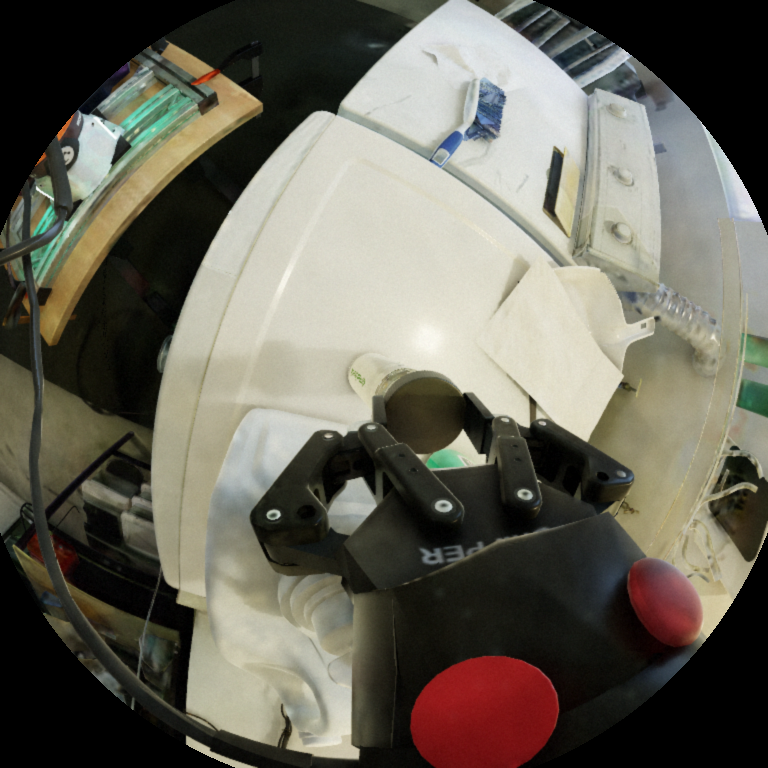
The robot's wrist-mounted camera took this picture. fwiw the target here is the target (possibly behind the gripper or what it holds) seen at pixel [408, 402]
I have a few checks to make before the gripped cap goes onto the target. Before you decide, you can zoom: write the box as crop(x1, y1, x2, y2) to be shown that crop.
crop(330, 300, 480, 450)
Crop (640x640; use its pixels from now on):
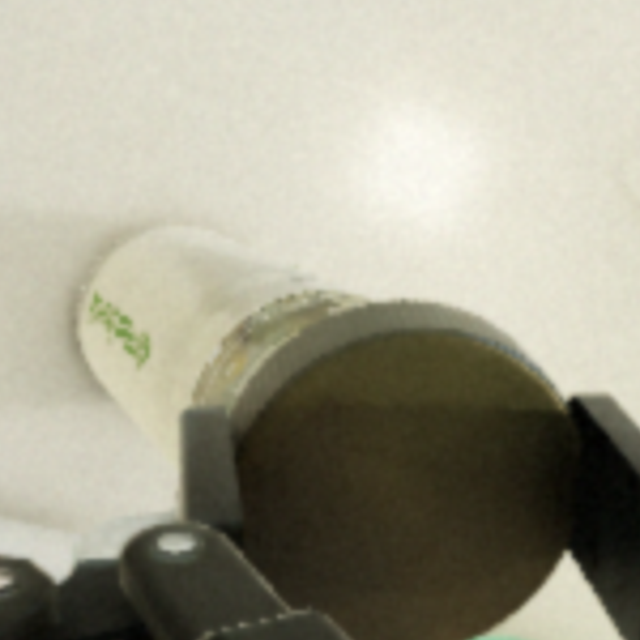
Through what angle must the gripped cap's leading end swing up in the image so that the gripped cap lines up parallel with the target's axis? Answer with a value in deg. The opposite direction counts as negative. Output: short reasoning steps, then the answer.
Leading end at [392, 467]
10 mm back along its center line: [407, 497]
If it were straight, that would be at [423, 489]
The difference has a component of 7.1 px down in the image
At about 6.82 px/mm, that's 7.1 / 6.82 = 1.0 mm
Its back end leans asin(1.0 / 10) = 6° that way, so its leading end points up in the image
Final answer: -6
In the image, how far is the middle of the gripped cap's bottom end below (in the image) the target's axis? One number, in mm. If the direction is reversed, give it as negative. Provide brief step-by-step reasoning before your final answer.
Leading end at [392, 467], target at [333, 435]
Gap along the axis ≈ 25.8 mm
Pushed straight on, it lands at [325, 419]
Its miss has a component of 16.9 px up in the image
Scale that way ≈ 5.81 px/mm
Offset = 16.9 / 5.81 = 2.9 mm
Final answer: -2.9
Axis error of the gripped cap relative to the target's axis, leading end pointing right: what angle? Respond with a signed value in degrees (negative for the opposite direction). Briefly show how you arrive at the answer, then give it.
Leading end at [392, 467]
10 mm back along its center line: [407, 497]
If it were straight, that would be at [423, 489]
The difference has a component of 15.2 px left
At about 6.52 px/mm, that's 15.2 / 6.52 = 2.3 mm
Its back end leans asin(2.3 / 10) = 13° that way, so its leading end points right
Final answer: 13
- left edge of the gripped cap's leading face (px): [216, 468]
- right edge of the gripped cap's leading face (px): [558, 464]
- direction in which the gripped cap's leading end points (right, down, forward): [-0.08, -0.33, 0.94]
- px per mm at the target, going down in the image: 5.8
